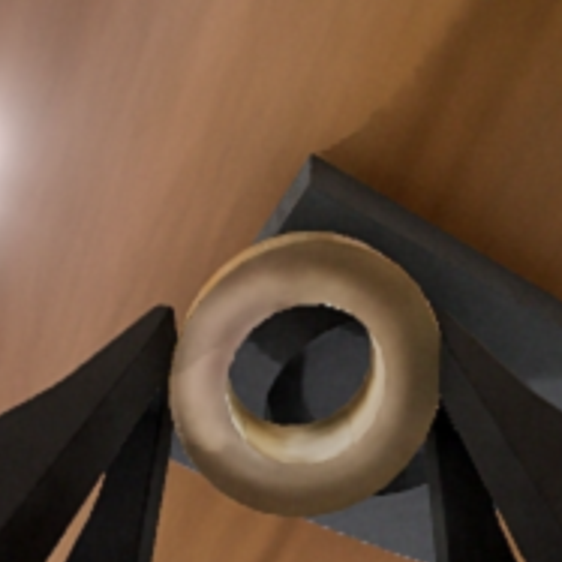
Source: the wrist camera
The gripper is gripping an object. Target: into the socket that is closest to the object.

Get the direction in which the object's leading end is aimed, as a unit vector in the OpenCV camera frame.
[0.03, 0.07, 1.00]
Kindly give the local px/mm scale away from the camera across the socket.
3.6
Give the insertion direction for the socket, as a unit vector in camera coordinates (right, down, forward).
[0.03, -0.30, 0.95]
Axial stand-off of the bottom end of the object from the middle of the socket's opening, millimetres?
11.5 mm
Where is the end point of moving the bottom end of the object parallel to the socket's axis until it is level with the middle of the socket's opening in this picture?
(300, 323)
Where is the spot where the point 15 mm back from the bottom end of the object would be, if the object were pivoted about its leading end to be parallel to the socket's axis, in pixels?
(294, 411)
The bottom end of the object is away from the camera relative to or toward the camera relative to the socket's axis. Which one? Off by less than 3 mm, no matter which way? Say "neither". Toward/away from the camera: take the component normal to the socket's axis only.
Toward
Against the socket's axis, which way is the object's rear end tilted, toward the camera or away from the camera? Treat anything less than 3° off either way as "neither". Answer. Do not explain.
Toward
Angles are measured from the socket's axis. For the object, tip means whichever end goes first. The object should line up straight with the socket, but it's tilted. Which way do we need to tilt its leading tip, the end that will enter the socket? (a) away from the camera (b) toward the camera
b
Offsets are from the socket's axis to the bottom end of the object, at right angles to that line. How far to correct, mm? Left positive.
-15.3 mm
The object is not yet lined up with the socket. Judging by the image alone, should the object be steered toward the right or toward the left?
Toward the right
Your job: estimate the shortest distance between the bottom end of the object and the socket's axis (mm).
28.1 mm
